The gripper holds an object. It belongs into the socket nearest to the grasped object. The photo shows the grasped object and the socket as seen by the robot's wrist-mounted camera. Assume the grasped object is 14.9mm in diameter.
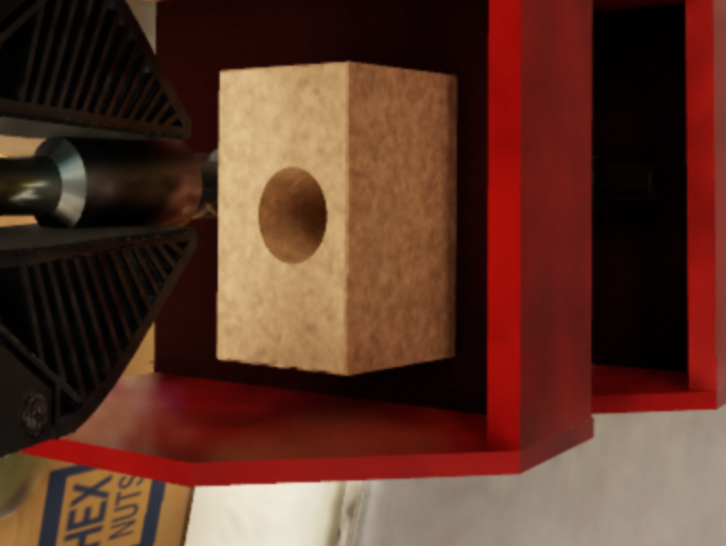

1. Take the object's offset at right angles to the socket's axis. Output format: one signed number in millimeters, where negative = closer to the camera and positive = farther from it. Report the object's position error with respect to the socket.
-3
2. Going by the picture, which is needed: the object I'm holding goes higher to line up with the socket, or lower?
lower
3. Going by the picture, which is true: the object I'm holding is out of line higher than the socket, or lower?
higher
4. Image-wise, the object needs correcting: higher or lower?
Lower
